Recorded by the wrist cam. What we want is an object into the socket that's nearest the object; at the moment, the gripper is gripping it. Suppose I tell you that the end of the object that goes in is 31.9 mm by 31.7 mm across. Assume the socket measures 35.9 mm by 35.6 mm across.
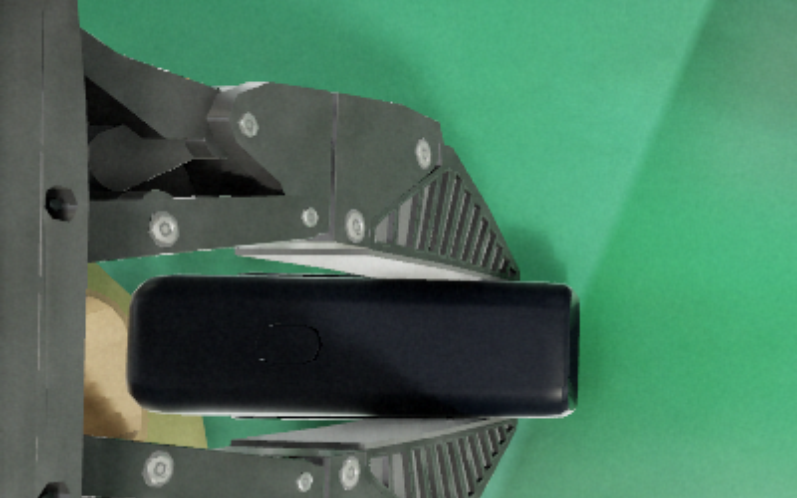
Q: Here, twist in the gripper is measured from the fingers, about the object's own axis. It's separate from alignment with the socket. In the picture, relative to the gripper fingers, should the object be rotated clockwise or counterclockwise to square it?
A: It should be rotated counterclockwise.
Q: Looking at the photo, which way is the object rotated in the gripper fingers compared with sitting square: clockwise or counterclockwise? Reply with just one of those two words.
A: clockwise
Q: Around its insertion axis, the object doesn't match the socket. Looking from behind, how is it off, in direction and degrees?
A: Counter-clockwise by 9°
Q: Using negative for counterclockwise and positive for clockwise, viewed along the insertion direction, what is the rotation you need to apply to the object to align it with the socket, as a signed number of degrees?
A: +9°
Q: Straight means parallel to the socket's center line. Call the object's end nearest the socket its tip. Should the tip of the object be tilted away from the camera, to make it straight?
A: No
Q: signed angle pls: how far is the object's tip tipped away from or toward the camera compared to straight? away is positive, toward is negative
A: +5°
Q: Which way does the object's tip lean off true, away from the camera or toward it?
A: Away
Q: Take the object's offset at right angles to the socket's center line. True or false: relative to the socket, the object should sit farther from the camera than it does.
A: False
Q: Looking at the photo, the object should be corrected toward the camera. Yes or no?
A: Yes
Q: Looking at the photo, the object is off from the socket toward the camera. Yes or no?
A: No
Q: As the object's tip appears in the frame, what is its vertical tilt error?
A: Tip tilted up
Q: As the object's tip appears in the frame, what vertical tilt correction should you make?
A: Tip tilted down
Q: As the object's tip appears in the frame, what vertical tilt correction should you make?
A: Tip tilted down
